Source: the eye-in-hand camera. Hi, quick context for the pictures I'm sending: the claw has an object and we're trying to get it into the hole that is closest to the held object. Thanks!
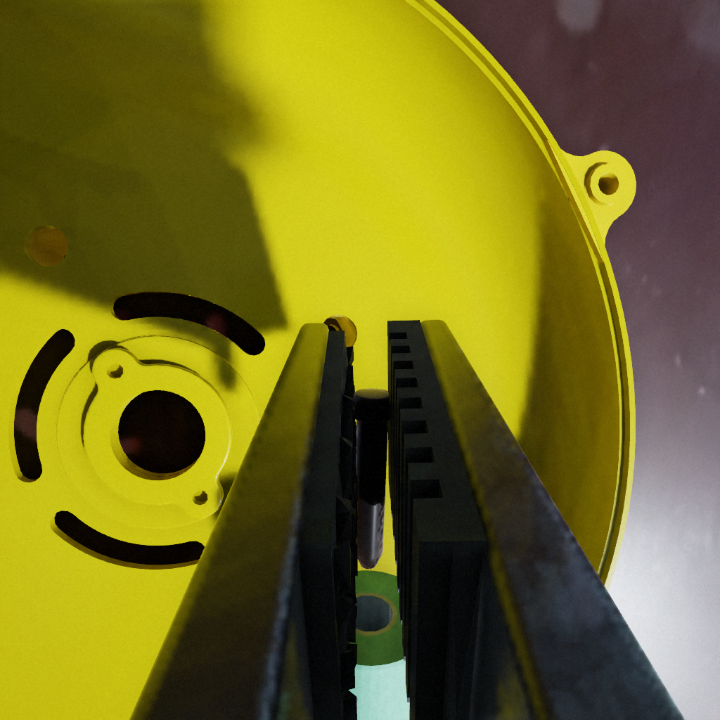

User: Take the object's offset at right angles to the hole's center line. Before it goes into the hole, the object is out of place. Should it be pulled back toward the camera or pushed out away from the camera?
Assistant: Pushed out
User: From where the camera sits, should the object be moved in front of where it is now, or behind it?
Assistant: behind
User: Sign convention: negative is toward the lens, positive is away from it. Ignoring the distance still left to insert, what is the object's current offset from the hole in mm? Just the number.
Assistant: -6.7
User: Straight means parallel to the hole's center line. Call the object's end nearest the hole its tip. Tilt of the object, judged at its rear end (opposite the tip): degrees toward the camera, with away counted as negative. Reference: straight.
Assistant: -6°
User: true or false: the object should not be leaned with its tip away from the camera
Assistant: false
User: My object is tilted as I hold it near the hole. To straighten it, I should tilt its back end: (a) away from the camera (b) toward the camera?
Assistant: b
